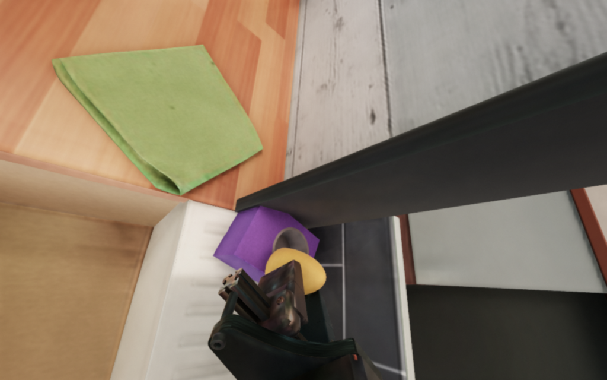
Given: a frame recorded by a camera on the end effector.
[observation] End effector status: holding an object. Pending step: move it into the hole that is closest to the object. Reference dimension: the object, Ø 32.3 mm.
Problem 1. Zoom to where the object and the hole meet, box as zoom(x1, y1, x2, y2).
zoom(200, 180, 350, 330)
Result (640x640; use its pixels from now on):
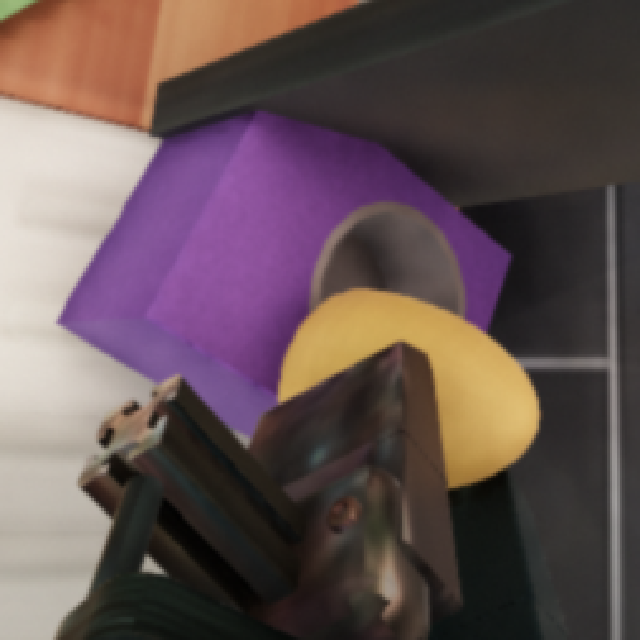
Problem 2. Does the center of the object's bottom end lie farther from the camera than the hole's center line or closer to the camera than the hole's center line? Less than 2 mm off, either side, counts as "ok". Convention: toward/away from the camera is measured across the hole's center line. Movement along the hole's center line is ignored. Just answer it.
Closer
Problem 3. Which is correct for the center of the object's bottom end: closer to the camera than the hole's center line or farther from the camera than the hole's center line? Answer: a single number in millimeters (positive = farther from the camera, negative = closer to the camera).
-12
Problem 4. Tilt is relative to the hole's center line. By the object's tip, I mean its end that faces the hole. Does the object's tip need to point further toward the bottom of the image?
Yes
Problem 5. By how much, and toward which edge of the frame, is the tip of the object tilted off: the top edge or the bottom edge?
5.9° toward the top edge
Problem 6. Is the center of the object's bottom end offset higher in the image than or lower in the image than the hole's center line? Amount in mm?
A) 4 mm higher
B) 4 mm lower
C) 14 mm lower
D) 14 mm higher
C
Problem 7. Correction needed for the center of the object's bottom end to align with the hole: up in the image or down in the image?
Up
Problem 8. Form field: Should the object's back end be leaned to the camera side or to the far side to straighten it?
The back end should be leaned 2.2° to the far side.
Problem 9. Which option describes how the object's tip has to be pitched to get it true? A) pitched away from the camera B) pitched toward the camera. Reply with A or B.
B
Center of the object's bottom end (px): (355, 382)
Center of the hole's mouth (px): (393, 305)
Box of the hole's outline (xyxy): [319, 213, 458, 402]
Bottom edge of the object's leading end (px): (348, 481)
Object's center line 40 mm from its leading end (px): (516, 417)
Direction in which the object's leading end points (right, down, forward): [-0.66, 0.13, 0.74]
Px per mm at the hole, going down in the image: 5.4
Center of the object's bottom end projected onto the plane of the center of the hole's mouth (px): (343, 382)
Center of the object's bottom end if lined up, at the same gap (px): (404, 304)
